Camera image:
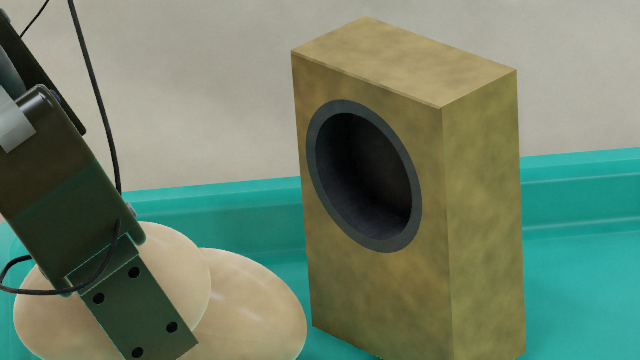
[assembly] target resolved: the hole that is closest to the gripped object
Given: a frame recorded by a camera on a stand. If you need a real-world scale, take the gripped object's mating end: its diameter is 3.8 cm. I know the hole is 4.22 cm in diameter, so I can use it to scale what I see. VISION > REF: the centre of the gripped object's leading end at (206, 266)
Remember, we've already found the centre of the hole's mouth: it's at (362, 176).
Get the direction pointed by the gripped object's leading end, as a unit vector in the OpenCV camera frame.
[0.91, -0.29, 0.30]
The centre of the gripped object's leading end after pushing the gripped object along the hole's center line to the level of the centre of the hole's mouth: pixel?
(351, 191)
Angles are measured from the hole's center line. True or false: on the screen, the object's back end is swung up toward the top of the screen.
True
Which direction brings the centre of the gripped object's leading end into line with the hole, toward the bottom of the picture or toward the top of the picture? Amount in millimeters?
2.6 mm up
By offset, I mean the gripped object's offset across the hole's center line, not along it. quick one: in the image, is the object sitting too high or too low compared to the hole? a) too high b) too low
b
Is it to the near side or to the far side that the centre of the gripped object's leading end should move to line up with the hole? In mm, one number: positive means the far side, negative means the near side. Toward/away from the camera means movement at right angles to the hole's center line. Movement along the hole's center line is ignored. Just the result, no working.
-8.6
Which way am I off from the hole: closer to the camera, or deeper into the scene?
Deeper into the scene.
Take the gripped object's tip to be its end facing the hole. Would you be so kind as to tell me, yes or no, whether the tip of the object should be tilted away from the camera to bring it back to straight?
Yes
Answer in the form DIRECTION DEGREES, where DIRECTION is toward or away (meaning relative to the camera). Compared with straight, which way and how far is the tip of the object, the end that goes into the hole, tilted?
toward 19
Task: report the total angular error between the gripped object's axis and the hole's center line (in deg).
21
